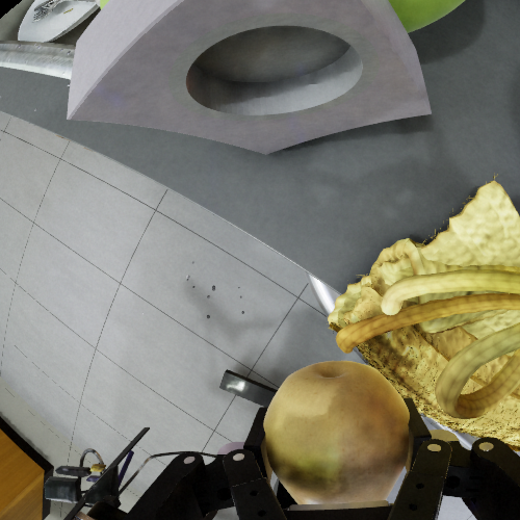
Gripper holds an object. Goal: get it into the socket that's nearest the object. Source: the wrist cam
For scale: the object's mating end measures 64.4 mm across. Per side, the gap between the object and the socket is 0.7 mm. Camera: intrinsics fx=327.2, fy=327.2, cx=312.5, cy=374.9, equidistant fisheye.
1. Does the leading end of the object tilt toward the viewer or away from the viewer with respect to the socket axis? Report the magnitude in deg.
Toward, 2°

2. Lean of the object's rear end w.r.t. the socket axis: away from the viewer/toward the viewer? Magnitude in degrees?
Away, 2°

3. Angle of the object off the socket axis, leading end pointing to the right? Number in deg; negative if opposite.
0

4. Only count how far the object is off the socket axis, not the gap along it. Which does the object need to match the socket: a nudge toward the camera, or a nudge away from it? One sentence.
It needs a nudge toward the camera.

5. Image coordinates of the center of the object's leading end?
(330, 369)

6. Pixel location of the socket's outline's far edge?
(281, 113)

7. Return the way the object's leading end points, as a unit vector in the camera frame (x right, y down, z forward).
[-0.11, -0.93, -0.35]

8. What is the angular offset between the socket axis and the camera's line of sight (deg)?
57°

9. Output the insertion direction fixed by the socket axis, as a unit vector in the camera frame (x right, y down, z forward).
[-0.11, -0.94, -0.33]

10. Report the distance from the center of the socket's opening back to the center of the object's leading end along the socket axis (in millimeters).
119.5 mm

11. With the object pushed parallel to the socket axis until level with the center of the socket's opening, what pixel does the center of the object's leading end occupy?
(297, 91)

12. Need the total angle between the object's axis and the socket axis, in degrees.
2°
